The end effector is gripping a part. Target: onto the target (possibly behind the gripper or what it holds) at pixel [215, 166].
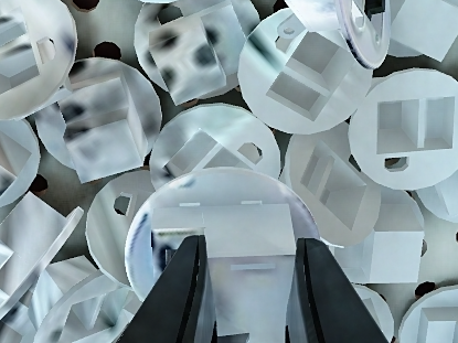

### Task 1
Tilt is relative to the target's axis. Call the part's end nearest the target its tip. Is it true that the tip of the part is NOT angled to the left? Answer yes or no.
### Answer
yes
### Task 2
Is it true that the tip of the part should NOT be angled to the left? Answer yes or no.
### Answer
no
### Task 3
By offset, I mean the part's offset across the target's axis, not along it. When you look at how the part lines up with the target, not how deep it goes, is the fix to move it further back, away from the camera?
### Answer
Yes
